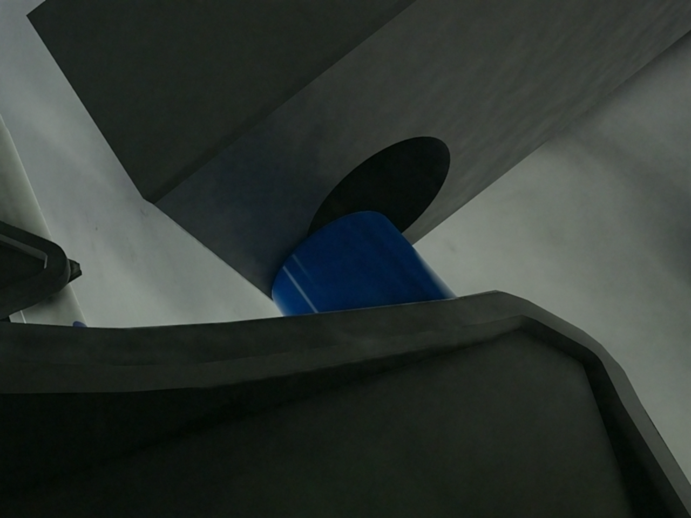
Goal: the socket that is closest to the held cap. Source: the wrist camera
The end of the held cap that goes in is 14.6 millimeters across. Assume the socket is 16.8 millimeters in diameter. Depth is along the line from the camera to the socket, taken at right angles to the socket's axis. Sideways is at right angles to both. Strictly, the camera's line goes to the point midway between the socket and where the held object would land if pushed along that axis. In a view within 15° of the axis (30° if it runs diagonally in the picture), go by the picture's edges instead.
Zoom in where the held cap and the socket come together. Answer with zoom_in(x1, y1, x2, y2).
zoom_in(120, 0, 540, 420)
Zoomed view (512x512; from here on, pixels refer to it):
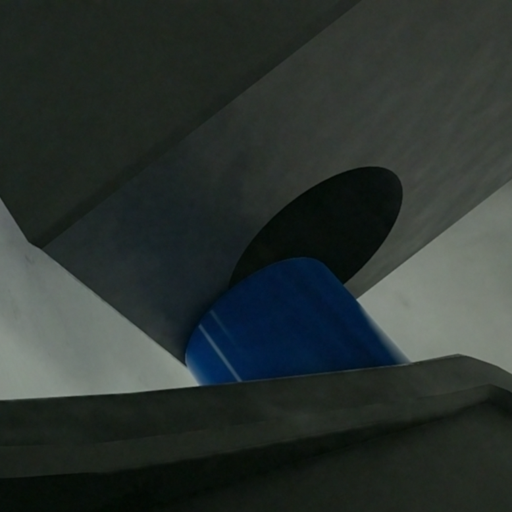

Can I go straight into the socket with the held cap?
Not yet. Move the held cap 7.2 mm right and 2.6 mm closer to the camera. Then guide it straight in.

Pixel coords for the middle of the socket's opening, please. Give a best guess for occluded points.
(317, 249)

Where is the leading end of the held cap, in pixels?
(257, 318)

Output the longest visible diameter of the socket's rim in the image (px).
215 px

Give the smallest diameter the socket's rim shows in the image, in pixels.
97 px

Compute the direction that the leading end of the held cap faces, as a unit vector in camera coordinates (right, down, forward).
[-0.55, -0.71, 0.44]

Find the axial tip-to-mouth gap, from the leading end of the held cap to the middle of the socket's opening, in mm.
0.1 mm

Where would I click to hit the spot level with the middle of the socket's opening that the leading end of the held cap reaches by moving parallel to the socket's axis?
(256, 316)
